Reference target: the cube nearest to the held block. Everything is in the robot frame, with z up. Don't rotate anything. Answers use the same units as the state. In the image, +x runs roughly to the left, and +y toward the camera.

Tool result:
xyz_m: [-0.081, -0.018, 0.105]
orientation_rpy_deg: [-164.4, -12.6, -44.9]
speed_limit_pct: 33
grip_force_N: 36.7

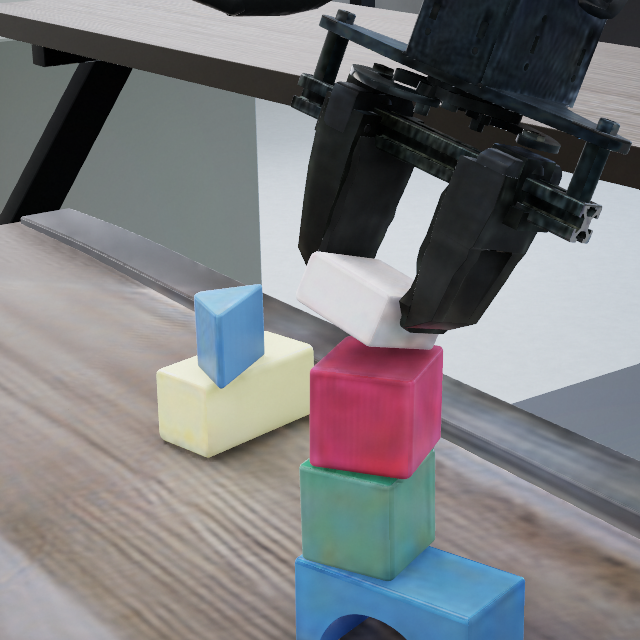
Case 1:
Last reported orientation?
[-164.4, -12.6, -44.9]
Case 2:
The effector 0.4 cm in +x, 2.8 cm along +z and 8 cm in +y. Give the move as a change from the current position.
[0.004, 0.080, 0.028]
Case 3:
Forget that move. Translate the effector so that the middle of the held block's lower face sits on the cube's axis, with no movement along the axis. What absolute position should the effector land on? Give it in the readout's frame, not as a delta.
[-0.085, -0.015, 0.105]
